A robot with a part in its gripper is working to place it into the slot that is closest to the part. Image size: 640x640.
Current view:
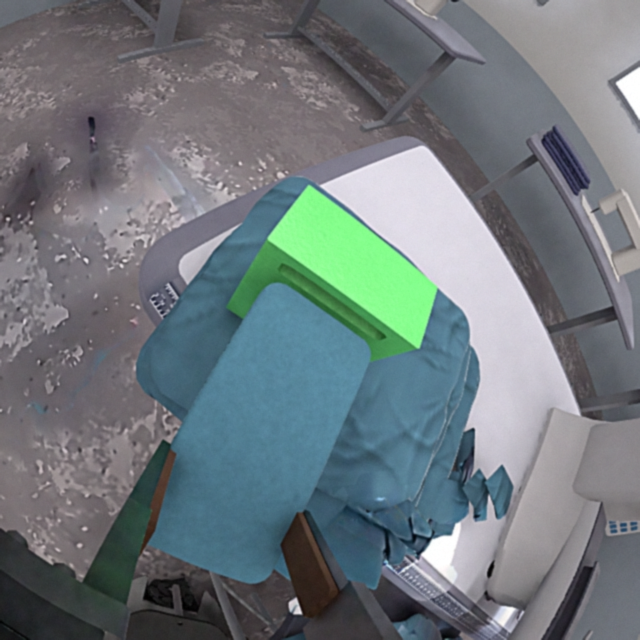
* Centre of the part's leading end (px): [323, 315]
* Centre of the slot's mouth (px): [334, 304]
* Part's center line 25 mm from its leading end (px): [299, 363]
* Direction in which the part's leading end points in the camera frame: [0.41, -0.80, 0.45]
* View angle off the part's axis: 62°
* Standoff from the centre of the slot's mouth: 6.5 mm
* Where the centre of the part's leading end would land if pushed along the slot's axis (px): [329, 304]
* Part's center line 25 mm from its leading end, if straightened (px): [299, 363]
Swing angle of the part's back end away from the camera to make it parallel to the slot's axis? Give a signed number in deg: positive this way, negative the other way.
0
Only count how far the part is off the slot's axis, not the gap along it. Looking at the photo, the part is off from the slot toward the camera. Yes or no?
No
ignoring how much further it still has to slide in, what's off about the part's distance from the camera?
it's too far
